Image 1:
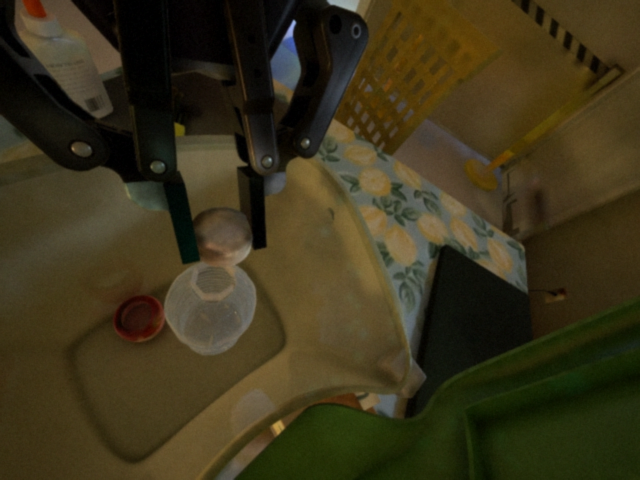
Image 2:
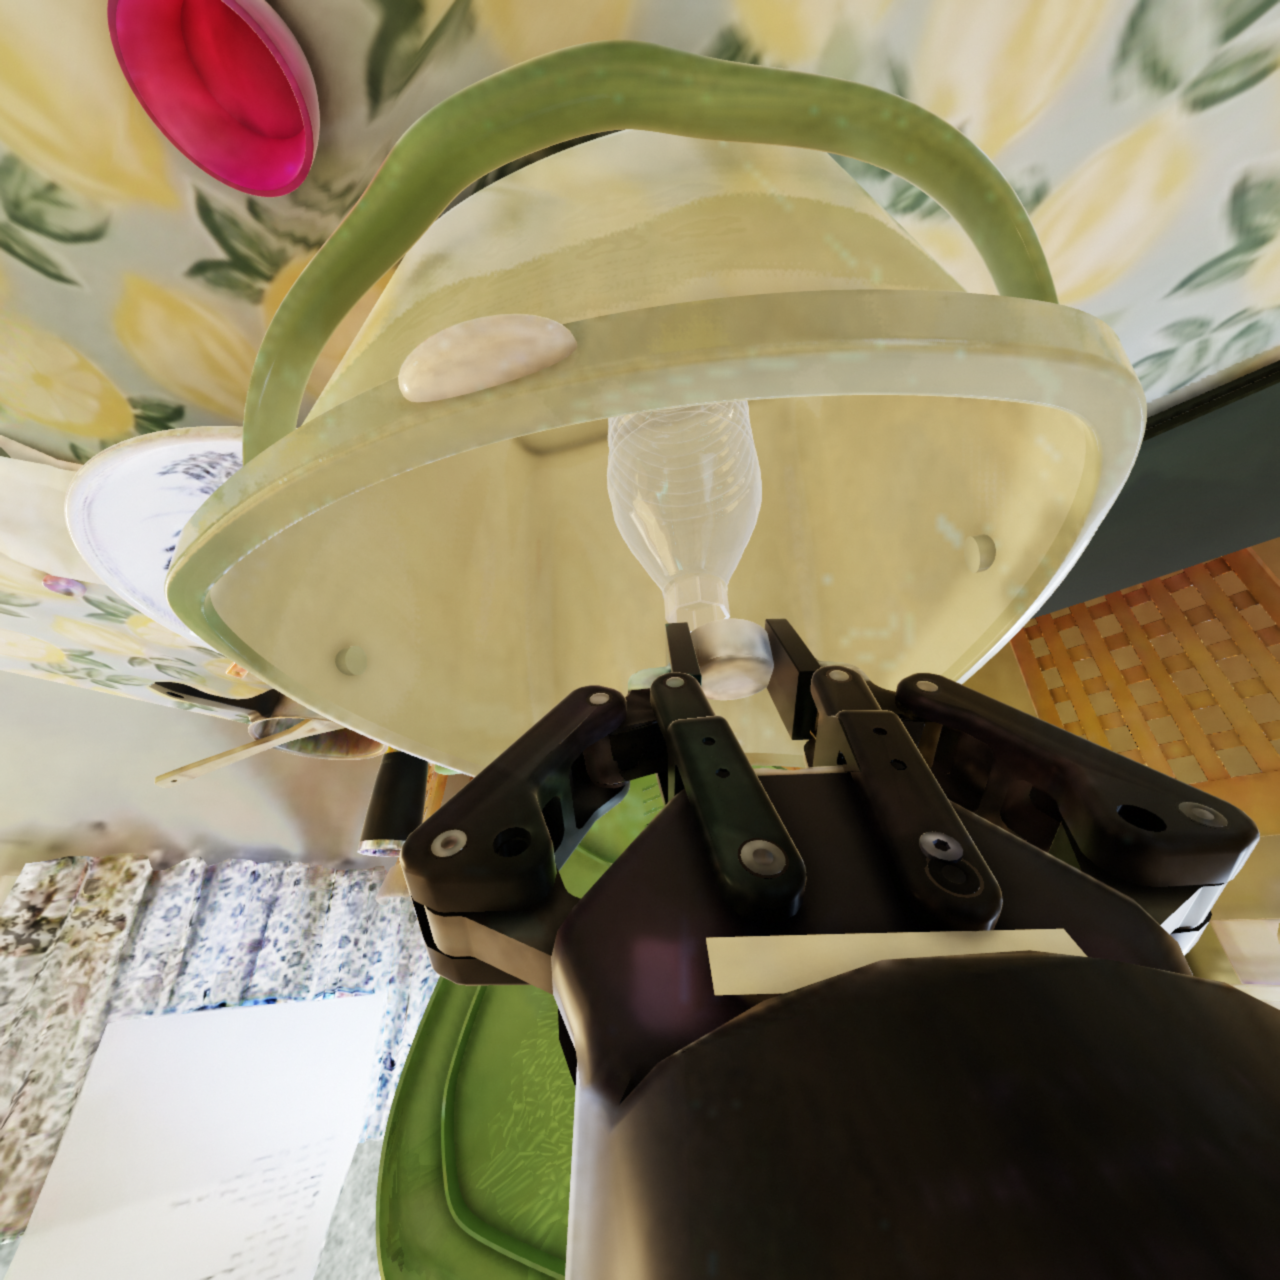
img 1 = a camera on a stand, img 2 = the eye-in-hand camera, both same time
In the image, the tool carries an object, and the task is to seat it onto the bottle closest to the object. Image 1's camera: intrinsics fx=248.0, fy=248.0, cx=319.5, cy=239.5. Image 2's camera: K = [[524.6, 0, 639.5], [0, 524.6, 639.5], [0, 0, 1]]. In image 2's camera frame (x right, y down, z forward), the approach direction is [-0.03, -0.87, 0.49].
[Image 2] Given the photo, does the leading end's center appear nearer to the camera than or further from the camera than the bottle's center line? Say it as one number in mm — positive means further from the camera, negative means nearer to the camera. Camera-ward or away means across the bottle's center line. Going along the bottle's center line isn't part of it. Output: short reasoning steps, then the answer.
Image 2: leading end at (725, 643), bottle at (697, 617)
Image 1: leading end at (222, 243), bottle at (214, 276)
Let g be the gap along the axis, d the offset away from image 2's camera, and s the offset to the right in image 2
s ≈ 8.4 mm
In image 2 it looks 9.1 mm out along the axis: 0.85 g + 0.52 d - 0.01 s = 9.1
In image 1 it looks 16.5 mm out along the axis: 0.32 g - 0.89 d + 0.33 s = 16.5
Solving: g = 16.6 mm, d = -9.5 mm
Answer: -9.5
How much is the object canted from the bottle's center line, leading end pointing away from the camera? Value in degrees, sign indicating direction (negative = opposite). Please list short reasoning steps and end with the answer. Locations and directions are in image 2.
If it were straight, the object would be seen about 61° from end-on
It's seen about 56° from end-on
Its tail end leans 61 - 56 = 5° nearer to the camera, so its leading end points further from the camera
Answer: +5
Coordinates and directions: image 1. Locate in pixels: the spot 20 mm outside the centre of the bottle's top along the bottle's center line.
(213, 263)
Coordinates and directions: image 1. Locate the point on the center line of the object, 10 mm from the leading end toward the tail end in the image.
(222, 233)
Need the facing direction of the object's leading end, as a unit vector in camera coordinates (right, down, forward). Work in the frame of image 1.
[-0.31, 0.53, 0.79]
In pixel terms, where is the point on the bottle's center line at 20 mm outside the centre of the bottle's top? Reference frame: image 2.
(702, 667)
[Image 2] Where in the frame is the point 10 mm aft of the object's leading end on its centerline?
(729, 668)
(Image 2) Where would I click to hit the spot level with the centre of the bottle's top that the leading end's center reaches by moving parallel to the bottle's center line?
(719, 600)
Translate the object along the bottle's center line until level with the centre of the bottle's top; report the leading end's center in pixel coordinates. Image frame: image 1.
(222, 256)
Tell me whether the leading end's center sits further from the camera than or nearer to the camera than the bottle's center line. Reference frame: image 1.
further
